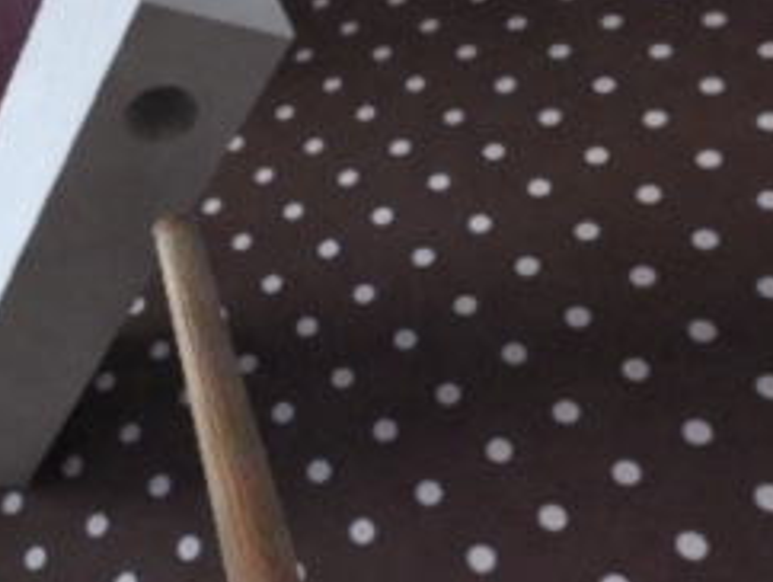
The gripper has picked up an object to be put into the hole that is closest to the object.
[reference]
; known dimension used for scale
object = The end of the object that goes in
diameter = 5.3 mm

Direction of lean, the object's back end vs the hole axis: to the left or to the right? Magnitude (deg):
1 deg left

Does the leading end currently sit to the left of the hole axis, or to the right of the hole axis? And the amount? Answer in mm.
2.1 mm left

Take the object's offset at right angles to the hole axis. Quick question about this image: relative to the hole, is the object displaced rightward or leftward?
It's displaced leftward.

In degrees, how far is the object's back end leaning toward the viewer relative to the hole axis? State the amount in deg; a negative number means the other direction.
0

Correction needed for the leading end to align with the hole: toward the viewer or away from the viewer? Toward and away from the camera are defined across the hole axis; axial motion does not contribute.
Toward

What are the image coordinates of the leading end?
(174, 224)

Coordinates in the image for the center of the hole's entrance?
(160, 115)

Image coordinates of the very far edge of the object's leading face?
(178, 237)

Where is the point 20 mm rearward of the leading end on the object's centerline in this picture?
(211, 369)

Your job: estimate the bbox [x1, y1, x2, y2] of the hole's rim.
[123, 85, 197, 143]

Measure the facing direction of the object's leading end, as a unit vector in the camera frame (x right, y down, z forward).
[-0.17, -0.69, 0.71]

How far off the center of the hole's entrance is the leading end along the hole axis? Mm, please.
16.3 mm

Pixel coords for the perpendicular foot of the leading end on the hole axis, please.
(189, 209)

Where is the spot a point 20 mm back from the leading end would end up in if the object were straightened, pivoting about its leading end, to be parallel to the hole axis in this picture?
(216, 369)

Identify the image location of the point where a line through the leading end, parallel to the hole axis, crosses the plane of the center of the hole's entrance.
(147, 129)
